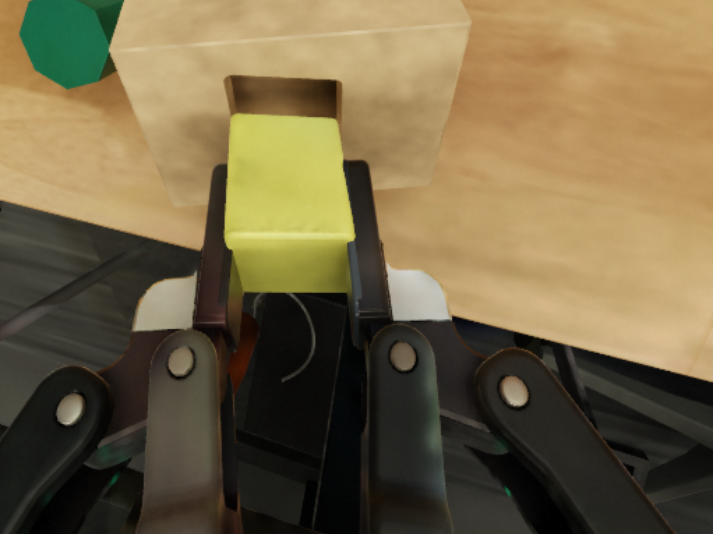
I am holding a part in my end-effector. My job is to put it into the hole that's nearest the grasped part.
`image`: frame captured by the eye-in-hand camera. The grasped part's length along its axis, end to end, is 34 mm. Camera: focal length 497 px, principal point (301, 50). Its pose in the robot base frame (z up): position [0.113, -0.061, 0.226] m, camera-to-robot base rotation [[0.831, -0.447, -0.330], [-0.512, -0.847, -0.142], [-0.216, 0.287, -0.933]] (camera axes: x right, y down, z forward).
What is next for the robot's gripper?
Move the part 3.4 mm toward the camera. Then guide it straight in.
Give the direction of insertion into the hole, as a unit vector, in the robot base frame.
[0.00, 0.50, -0.86]
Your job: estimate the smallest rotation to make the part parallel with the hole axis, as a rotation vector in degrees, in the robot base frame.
[1, 0, 0]
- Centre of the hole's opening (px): (287, 116)
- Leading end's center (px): (287, 147)
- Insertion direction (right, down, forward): [-0.07, -0.68, 0.73]
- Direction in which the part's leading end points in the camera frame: [-0.06, -0.67, 0.74]
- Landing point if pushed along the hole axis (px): (286, 123)
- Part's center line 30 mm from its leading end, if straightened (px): (294, 251)
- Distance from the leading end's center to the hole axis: 3.4 mm
